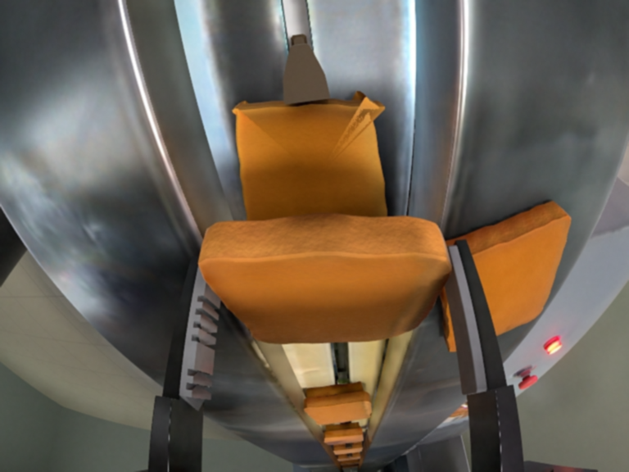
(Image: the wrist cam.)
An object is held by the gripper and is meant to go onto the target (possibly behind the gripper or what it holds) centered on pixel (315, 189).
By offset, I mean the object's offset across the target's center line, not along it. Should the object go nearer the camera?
Yes

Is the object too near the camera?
No

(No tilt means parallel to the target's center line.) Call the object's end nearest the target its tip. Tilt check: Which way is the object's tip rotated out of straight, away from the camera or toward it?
The tip is rotated 16° toward the camera.

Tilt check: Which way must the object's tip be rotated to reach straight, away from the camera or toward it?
The tip must be rotated 16° away from the camera.

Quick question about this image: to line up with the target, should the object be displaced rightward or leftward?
It should be displaced leftward.

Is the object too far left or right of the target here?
right

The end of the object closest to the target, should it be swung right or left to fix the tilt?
It should be swung left.

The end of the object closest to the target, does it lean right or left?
It leans right.
